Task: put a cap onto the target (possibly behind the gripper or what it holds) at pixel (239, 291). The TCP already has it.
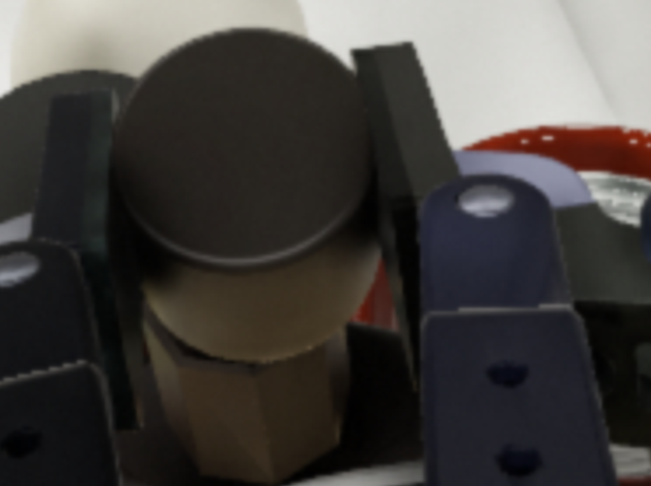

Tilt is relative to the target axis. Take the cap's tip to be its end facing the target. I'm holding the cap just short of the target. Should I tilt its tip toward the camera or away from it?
Toward the camera.
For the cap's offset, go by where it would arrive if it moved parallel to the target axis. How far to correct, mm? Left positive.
3.4 mm
